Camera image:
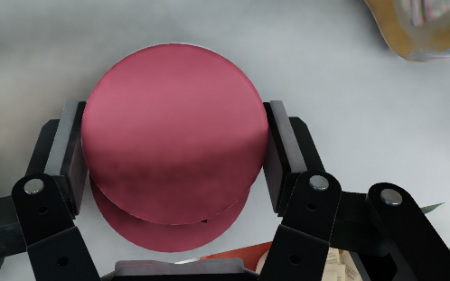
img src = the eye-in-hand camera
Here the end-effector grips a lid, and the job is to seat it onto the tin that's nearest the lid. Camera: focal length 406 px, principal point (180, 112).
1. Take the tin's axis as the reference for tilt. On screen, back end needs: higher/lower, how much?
Higher, 20°
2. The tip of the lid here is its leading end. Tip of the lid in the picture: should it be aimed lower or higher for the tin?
lower
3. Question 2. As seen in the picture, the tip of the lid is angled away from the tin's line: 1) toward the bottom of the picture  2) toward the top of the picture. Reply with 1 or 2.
2
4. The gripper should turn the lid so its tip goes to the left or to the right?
So the tip goes to the left.
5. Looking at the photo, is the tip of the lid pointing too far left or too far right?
It's pointing too far right.
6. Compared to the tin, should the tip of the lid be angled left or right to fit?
Left.
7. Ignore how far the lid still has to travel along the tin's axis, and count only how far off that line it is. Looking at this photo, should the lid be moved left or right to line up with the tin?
It should be moved right.
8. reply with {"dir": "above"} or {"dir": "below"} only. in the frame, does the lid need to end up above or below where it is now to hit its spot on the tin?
{"dir": "below"}
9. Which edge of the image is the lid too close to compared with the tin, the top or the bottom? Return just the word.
top
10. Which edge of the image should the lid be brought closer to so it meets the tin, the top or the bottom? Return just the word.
bottom
